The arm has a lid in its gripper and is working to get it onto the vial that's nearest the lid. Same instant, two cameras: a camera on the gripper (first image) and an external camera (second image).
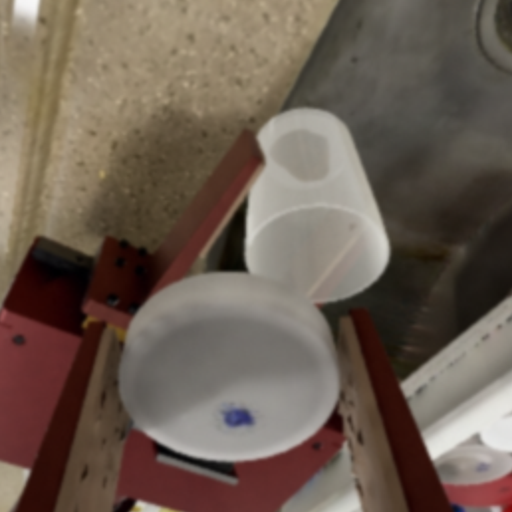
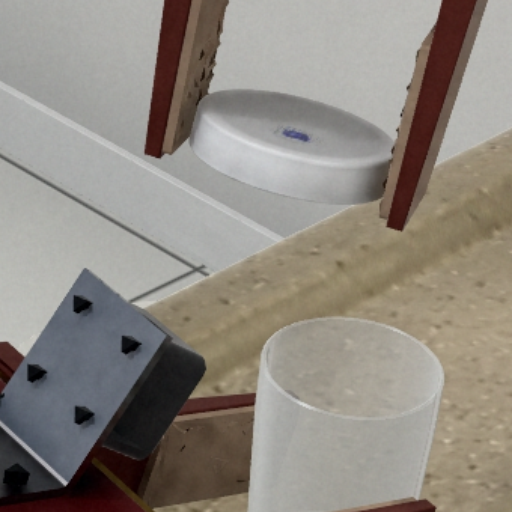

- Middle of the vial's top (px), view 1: x=316, y=258
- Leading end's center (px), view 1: x=228, y=355
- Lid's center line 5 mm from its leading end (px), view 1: x=228, y=374
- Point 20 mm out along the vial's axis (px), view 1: x=323, y=319
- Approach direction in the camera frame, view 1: [0.07, -0.61, 0.79]
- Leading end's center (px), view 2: x=289, y=164
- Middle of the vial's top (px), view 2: x=353, y=365
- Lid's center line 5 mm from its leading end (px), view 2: x=295, y=142
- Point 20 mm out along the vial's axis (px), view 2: x=364, y=286
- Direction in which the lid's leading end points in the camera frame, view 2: [-0.24, 0.91, 0.35]
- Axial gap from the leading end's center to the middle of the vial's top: 37.7 mm
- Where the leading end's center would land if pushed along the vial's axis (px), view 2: x=271, y=314
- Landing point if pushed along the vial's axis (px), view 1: x=235, y=229
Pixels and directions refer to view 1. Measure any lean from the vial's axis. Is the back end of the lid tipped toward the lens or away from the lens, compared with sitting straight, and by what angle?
Toward the lens, 12°
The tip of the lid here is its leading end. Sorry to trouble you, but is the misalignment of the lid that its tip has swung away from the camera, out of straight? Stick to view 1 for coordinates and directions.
Yes
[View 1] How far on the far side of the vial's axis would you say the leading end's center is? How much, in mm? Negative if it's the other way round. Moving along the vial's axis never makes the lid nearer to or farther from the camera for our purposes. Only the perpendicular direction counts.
-11.9
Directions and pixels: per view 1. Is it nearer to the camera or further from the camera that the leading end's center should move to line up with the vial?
Further
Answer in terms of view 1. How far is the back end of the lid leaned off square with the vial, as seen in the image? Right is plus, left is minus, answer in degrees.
4°
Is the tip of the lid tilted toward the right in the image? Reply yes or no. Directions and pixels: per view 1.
no
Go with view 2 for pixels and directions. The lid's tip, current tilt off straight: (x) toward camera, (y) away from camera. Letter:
x
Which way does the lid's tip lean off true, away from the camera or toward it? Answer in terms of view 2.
Toward
